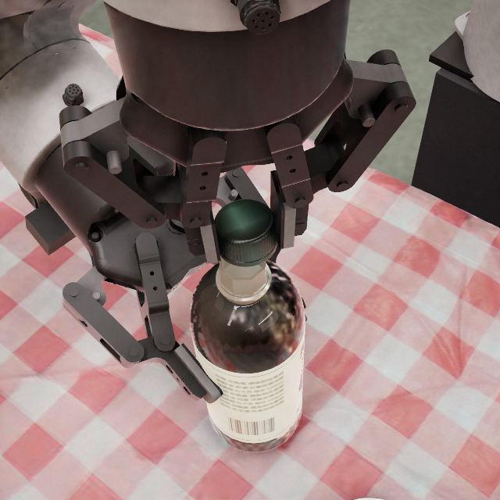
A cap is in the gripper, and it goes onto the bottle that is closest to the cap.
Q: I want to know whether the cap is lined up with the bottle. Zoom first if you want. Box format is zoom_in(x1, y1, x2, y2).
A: zoom_in(190, 200, 290, 300)
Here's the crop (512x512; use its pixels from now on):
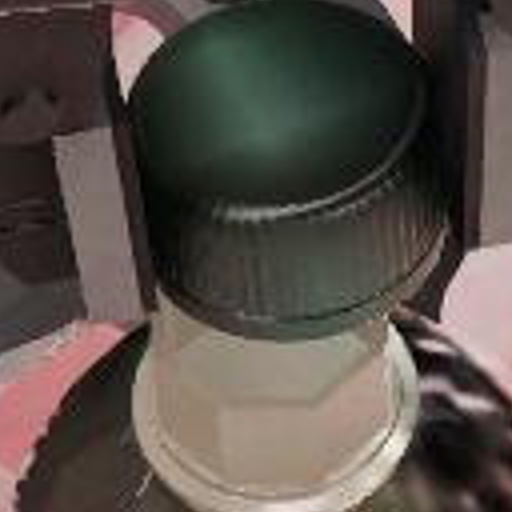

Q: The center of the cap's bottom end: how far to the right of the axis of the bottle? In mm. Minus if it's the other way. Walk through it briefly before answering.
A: Leading end at [293, 223], bottle at [268, 311]
Gap along the axis ≈ 8.0 mm
Pushed straight on, it lands at [296, 271]
Its miss has a component of 30.6 px to the right
Scale that way ≈ 10.28 px/mm
Offset = 30.6 / 10.28 = 3.0 mm
Final answer: 3.0

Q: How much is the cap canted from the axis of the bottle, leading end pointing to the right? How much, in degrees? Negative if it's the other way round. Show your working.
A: Leading end at [293, 223]
10 mm back along its center line: [285, 154]
If it were straight, that would be at [289, 160]
The difference has a component of 3.1 px to the left
At about 10.67 px/mm, that's 3.1 / 10.67 = 0.3 mm
Its tail end leans asin(0.3 / 10) = 2° that way, so its leading end points to the right
Final answer: 2

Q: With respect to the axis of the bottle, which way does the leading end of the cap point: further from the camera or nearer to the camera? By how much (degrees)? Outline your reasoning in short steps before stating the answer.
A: If it were straight, the cap would be seen about 36° from end-on
It's seen about 40° from end-on
Its tail end leans 40 - 36 = 4° further from the camera, so its leading end points nearer to the camera
Final answer: Nearer, 4°

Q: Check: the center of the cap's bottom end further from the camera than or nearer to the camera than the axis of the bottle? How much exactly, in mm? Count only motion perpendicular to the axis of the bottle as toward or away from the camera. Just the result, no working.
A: Further, 4.5 mm

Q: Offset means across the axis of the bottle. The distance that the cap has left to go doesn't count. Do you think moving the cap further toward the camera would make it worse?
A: No

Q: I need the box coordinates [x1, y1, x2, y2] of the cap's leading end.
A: [139, 108, 447, 344]

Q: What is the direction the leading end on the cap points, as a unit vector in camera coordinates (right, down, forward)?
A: [0.07, 0.64, 0.77]

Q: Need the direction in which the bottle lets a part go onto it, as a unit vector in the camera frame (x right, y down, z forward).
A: [0.04, 0.58, 0.82]

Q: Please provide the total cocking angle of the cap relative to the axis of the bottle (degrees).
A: 5°
